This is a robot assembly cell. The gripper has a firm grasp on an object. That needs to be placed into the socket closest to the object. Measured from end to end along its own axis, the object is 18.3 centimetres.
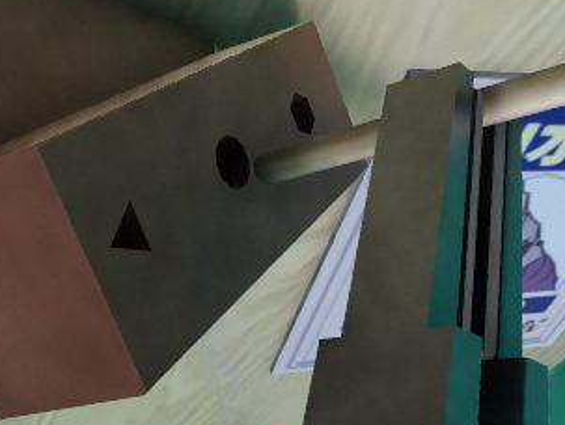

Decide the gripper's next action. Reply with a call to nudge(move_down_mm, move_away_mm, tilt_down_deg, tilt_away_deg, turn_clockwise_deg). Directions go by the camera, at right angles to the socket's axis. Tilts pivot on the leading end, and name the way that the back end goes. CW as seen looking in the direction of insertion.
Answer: nudge(-3.1, -4.0, 1, 13, 0)
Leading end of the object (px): (262, 169)
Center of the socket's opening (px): (233, 162)
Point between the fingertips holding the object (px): (454, 104)
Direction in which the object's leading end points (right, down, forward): [-0.79, 0.25, 0.56]
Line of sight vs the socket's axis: 55.7 degrees
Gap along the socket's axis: 3.7 mm
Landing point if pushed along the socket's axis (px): (247, 173)
